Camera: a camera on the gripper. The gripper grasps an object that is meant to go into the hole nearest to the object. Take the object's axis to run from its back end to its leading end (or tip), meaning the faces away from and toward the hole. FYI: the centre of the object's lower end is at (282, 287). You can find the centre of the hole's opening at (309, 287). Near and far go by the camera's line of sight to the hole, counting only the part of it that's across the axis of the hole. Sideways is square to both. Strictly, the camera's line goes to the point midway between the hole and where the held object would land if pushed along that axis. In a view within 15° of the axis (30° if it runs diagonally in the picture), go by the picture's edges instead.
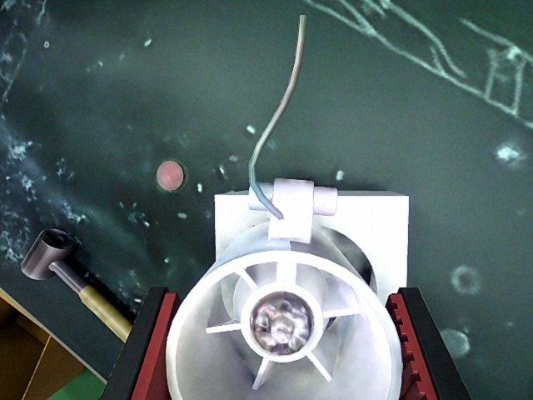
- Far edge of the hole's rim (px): (287, 342)
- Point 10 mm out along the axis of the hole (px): (307, 296)
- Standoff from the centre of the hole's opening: 0.013 m
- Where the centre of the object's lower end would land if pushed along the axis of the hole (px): (287, 277)
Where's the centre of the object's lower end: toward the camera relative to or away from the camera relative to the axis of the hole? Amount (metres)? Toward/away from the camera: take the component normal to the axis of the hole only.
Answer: 0.000 m
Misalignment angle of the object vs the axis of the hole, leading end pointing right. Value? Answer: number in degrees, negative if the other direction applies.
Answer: -10
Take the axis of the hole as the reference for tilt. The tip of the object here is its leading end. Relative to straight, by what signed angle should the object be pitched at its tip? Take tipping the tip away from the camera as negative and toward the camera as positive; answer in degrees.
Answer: +4°
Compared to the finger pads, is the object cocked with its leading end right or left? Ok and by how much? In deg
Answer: 0°
